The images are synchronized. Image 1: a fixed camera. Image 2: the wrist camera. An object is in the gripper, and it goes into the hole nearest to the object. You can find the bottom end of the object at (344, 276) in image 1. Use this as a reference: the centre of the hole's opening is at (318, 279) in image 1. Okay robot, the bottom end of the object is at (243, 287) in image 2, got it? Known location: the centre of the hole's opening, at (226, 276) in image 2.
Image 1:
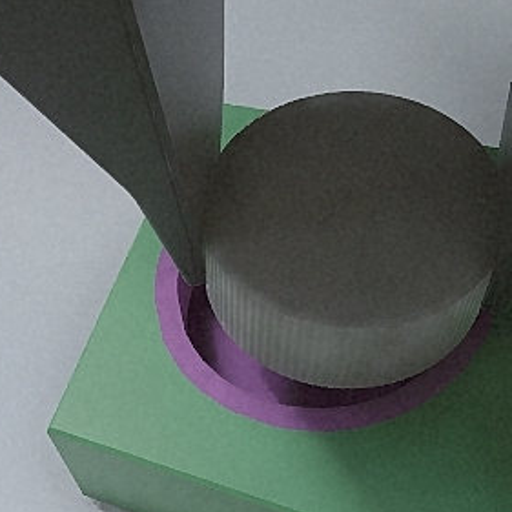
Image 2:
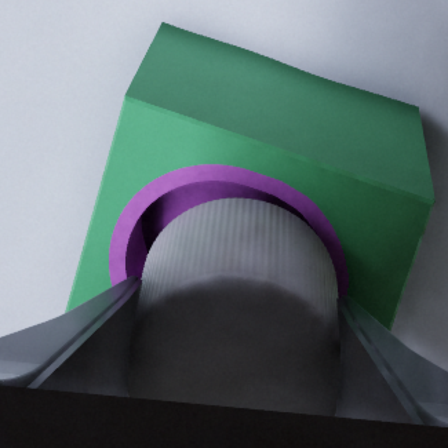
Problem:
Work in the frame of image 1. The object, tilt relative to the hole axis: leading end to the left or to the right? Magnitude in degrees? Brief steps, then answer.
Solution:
Leading end at (344, 276)
10 mm back along its center line: (350, 238)
If it were straight, that would be at (344, 238)
The difference has a component of 6.4 px to the right
At about 8.01 px/mm, that's 6.4 / 8.01 = 0.8 mm
Its rear end leans asin(0.8 / 10) = 5° that way, so its leading end points to the left
So: 5 degrees left
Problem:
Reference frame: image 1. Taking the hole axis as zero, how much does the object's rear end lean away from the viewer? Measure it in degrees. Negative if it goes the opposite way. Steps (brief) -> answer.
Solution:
If it were straight, the object would be seen about 31° from end-on
It's seen about 31° from end-on
Its rear end leans 31 - 31 = 0°
So: 0
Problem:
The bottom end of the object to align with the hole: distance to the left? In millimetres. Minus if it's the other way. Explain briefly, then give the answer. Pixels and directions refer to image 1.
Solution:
Leading end at (344, 276), hole at (318, 279)
Gap along the axis ≈ 1.7 mm
Pushed straight in, it lands at (344, 282)
Its miss has a component of 26.6 px to the right
Scale that way ≈ 7.43 px/mm
Offset = 26.6 / 7.43 = 3.6 mm
So: 3.6
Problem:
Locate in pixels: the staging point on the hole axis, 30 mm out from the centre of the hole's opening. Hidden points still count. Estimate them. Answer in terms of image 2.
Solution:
(195, 440)
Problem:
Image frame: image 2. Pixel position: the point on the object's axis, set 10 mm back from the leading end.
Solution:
(240, 336)
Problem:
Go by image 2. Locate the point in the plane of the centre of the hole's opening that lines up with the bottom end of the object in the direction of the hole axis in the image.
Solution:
(244, 280)
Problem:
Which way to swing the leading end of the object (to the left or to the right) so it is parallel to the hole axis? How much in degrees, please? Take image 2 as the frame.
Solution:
5 degrees right
